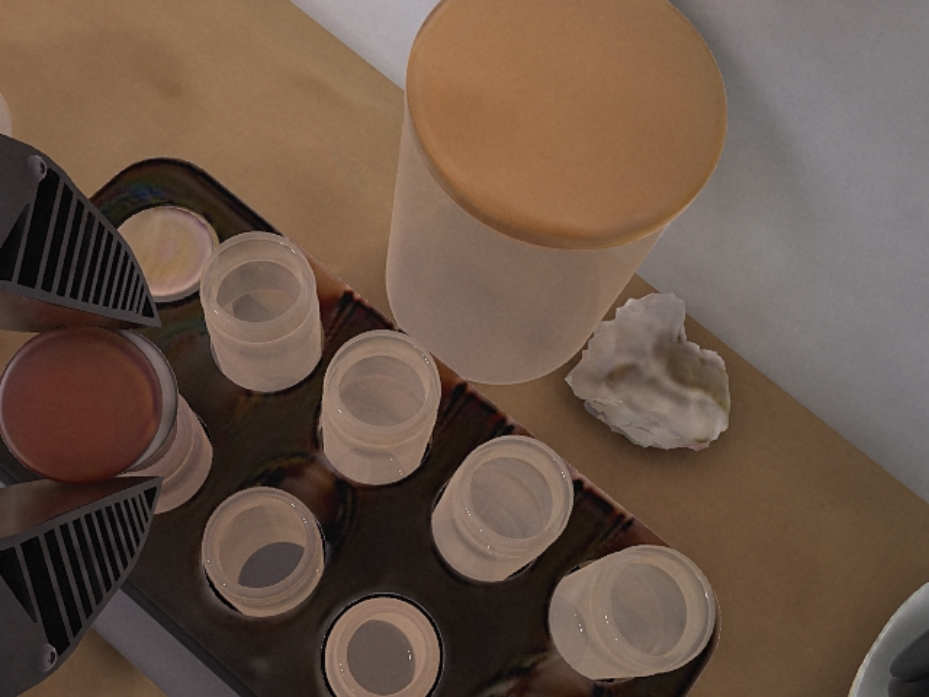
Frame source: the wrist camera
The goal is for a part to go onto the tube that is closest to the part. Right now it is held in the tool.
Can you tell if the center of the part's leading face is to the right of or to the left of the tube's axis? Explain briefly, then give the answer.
Bottom at (99, 400), tube at (129, 426)
Gap along the axis ≈ 30.1 mm
Pushed straight on, it lands at (130, 439)
Its miss has a component of 2.9 px to the right
Scale that way ≈ 4.49 px/mm
Offset = 2.9 / 4.49 = 0.6 mm
Answer: Right

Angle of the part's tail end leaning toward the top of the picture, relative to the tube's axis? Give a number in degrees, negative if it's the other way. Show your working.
Bottom at (99, 400)
10 mm back along its center line: (85, 403)
If it were straight, that would be at (86, 384)
The difference has a component of 17.3 px toward the bottom of the picture
At about 5.09 px/mm, that's 17.3 / 5.09 = 3.4 mm
Its tail end leans asin(3.4 / 10) = 20° that way, so its bottom points toward the top of the picture
Answer: -20

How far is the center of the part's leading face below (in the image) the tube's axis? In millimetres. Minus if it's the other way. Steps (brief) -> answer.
Bottom at (99, 400), tube at (129, 426)
Gap along the axis ≈ 30.1 mm
Pushed straight on, it lands at (130, 439)
Its miss has a component of 13.1 px toward the bottom of the picture
Scale that way ≈ 4.23 px/mm
Offset = 13.1 / 4.23 = 3.1 mm
Answer: 3.1

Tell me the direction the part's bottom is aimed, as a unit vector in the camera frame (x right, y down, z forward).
[-0.14, 0.01, 0.99]

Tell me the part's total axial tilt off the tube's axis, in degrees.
20°
